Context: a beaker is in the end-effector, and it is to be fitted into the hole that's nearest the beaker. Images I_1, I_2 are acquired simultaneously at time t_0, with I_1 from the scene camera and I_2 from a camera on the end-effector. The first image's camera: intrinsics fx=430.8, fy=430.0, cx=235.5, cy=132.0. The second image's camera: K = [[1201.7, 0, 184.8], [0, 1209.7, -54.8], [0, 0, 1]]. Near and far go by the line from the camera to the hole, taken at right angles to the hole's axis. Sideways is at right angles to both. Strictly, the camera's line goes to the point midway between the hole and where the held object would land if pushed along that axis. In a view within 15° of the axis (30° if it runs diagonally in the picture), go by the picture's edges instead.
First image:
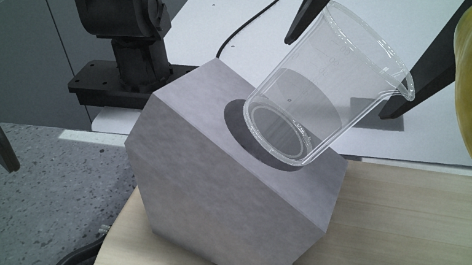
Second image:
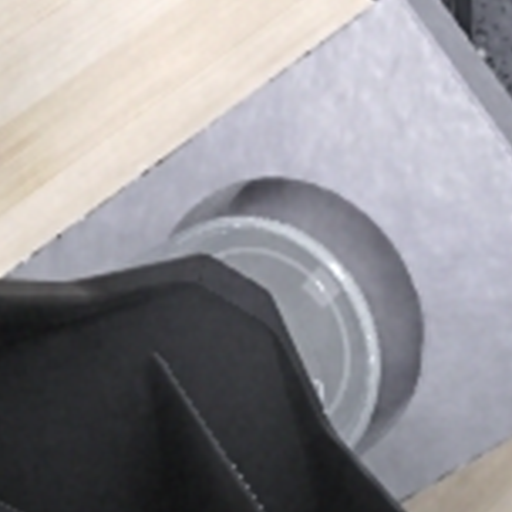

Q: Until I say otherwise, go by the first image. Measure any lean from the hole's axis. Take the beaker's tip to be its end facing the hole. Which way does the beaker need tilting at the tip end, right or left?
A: Right
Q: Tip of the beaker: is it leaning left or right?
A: Left.
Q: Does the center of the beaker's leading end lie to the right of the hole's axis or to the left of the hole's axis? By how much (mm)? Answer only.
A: 3 mm right
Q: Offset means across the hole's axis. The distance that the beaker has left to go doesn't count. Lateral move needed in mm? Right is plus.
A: -3 mm
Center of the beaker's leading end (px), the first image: [276, 132]
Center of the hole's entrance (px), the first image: [266, 133]
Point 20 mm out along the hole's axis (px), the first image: [290, 103]
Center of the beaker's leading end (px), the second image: [260, 342]
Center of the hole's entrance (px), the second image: [280, 322]
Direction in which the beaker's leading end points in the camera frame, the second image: [0.44, -0.01, 0.90]
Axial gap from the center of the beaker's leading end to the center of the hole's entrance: 3 mm
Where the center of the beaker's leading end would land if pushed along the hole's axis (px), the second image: [266, 336]
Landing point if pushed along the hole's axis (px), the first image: [272, 137]
